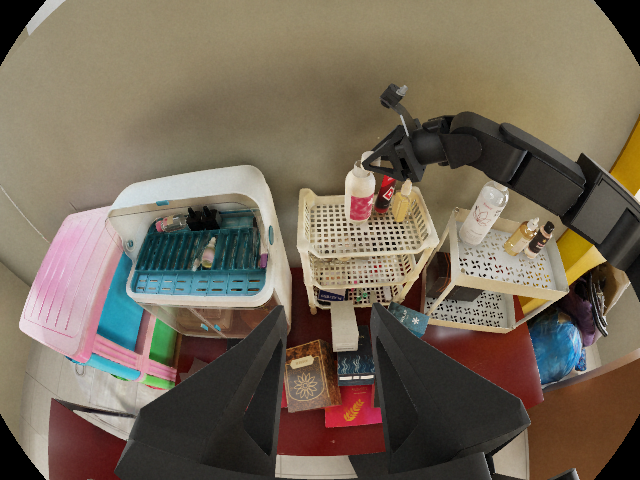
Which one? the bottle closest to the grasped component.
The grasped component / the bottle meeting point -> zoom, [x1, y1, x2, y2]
[330, 130, 430, 230]
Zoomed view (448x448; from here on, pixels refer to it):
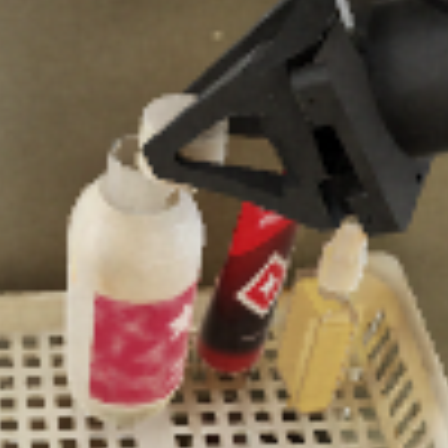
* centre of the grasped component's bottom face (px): (180, 162)
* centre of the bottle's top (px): (143, 153)
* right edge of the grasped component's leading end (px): (223, 168)
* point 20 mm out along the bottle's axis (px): (147, 113)
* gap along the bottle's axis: 4.9 mm
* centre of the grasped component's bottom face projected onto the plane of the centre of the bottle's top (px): (179, 172)
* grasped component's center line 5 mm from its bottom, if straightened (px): (181, 152)

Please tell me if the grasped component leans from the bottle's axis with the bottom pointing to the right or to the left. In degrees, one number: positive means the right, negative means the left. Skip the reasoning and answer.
-0.4

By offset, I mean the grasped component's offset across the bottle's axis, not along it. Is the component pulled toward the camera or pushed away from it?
pulled

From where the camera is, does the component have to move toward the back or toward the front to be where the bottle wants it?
back

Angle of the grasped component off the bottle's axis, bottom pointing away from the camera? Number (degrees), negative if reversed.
2.6
